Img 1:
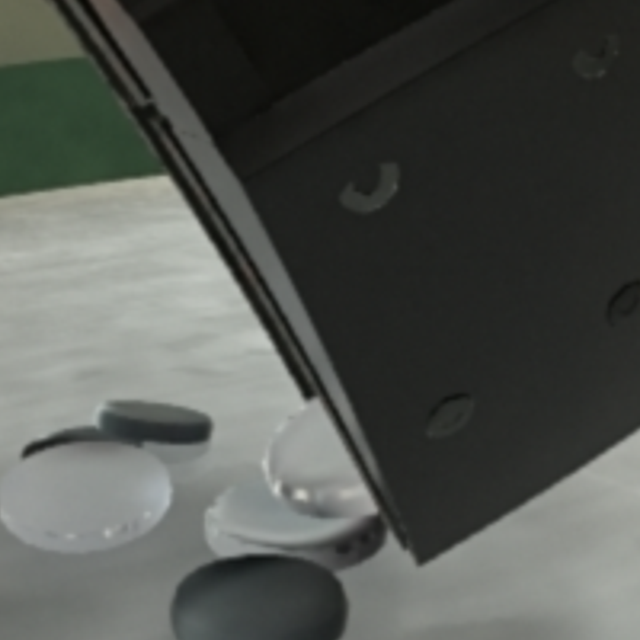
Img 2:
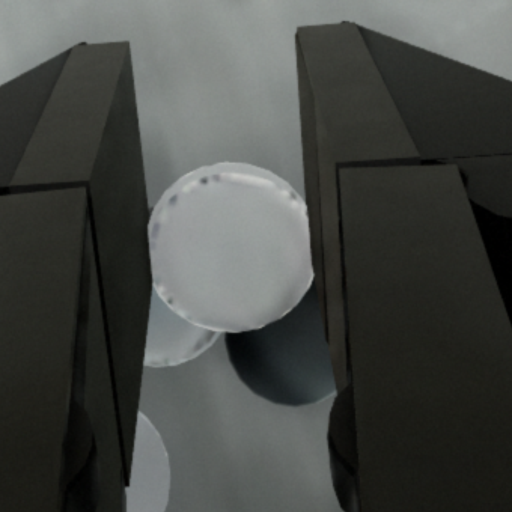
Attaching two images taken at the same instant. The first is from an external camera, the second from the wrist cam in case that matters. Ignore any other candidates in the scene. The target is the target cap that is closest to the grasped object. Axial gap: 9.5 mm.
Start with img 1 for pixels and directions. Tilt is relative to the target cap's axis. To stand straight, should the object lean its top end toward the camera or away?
away
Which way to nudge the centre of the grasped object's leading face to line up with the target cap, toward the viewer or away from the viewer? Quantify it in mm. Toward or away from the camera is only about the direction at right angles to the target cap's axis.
8.6 mm away
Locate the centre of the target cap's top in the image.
[296, 506]
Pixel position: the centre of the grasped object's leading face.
[370, 451]
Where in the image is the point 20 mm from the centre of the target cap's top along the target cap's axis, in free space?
[289, 315]
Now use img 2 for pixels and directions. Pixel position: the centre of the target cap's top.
[155, 286]
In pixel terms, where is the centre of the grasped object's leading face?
[230, 244]
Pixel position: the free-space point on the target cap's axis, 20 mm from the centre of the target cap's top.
[128, 299]
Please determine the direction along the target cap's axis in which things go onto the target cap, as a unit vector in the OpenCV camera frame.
[0.15, 0.16, 0.98]
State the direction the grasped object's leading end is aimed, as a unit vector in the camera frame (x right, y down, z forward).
[0.04, -0.17, 0.99]
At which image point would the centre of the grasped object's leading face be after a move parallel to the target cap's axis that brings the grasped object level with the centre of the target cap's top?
[235, 242]
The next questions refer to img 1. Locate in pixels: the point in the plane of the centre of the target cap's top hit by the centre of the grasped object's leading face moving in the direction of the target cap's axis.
[368, 545]
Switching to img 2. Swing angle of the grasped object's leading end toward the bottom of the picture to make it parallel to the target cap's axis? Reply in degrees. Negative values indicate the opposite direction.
19
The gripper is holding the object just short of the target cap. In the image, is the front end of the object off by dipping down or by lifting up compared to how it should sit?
up
